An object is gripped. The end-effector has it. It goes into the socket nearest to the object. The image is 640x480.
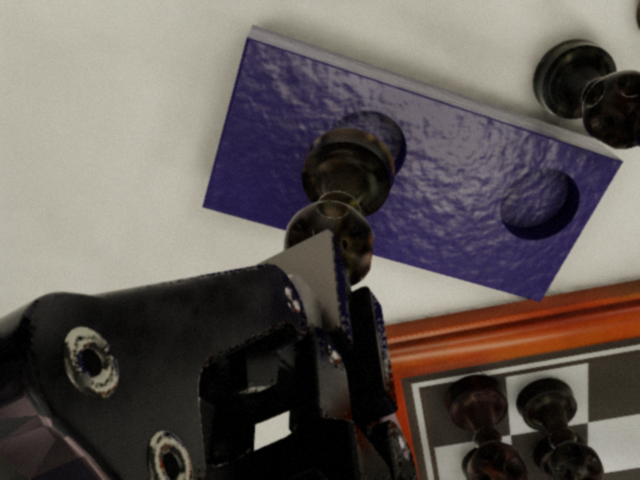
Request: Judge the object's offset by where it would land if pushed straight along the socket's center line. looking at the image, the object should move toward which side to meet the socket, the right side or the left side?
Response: the right side
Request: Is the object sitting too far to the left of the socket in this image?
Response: Yes
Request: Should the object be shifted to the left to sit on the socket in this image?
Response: No
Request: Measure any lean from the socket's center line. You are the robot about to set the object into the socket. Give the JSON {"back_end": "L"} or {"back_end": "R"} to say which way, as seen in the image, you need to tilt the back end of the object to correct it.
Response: {"back_end": "R"}
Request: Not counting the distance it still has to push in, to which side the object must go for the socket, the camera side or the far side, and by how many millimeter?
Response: To the far side, 6 mm.
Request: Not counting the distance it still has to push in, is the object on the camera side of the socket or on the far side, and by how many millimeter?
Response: On the camera side, 6 mm.
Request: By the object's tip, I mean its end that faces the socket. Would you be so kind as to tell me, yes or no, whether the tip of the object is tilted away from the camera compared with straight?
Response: No
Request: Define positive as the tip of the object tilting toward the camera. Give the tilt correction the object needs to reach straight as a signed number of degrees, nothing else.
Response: -4.4
